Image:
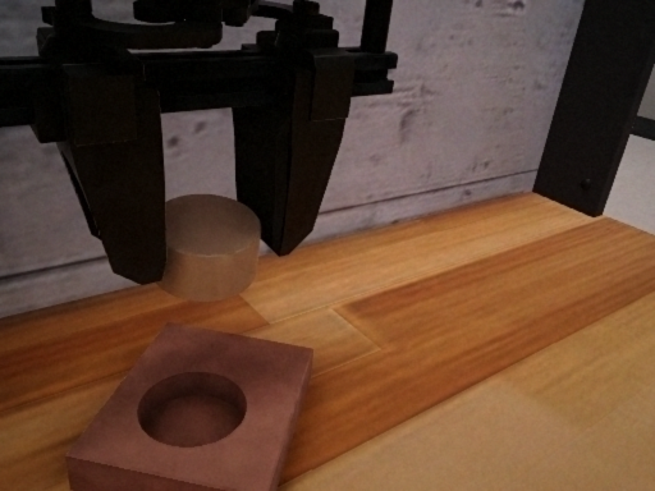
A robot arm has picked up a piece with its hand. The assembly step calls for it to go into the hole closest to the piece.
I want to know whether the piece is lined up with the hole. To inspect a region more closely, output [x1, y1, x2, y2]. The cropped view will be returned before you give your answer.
[0, 111, 380, 491]
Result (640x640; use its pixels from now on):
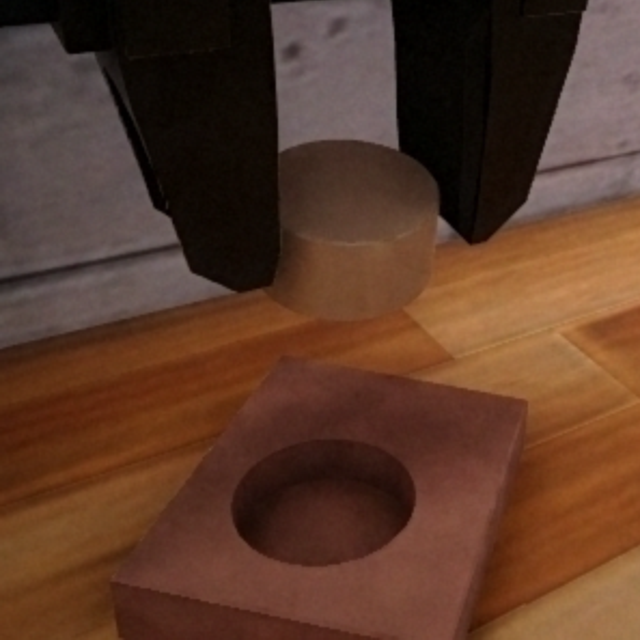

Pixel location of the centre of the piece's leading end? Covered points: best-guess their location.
(344, 264)

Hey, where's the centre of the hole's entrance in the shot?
(325, 497)

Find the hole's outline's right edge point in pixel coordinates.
(415, 491)

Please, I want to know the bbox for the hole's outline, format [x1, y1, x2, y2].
[231, 439, 415, 566]

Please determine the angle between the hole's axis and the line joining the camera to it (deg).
47.4°

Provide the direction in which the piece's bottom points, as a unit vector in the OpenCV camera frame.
[-0.16, 0.80, 0.58]

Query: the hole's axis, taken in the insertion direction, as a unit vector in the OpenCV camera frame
[-0.10, 0.89, 0.45]

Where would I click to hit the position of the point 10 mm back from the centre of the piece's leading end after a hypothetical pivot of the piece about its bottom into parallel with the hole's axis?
(344, 205)

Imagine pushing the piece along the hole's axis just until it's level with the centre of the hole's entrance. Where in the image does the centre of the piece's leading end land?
(343, 430)

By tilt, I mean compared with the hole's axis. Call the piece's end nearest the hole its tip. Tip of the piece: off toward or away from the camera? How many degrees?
Away, 9.7°

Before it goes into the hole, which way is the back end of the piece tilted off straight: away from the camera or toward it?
The back end is tilted 9.7° toward the camera.

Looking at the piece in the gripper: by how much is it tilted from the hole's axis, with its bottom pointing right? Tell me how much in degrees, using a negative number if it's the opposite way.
-1.8

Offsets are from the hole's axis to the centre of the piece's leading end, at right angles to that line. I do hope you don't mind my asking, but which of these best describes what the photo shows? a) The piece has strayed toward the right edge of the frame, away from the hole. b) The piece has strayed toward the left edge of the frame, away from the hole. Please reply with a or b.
a

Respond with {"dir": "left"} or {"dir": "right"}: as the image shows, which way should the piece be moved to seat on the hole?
{"dir": "left"}

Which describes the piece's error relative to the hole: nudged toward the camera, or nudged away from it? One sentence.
It's nudged away from the camera.

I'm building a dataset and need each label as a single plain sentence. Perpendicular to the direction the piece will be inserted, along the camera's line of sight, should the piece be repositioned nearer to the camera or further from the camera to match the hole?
It should be repositioned nearer to the camera.
